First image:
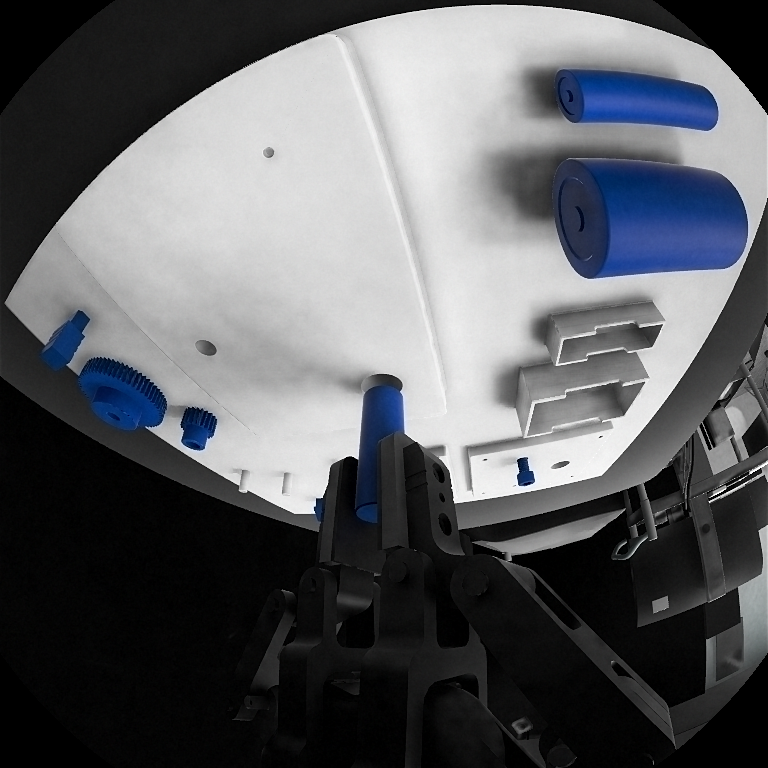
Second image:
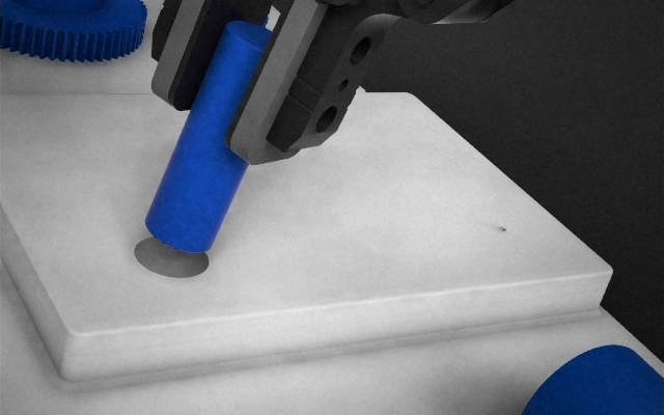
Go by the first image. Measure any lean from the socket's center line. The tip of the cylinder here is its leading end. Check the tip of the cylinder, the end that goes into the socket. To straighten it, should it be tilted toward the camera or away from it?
Toward the camera
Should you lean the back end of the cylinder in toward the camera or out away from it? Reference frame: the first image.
away
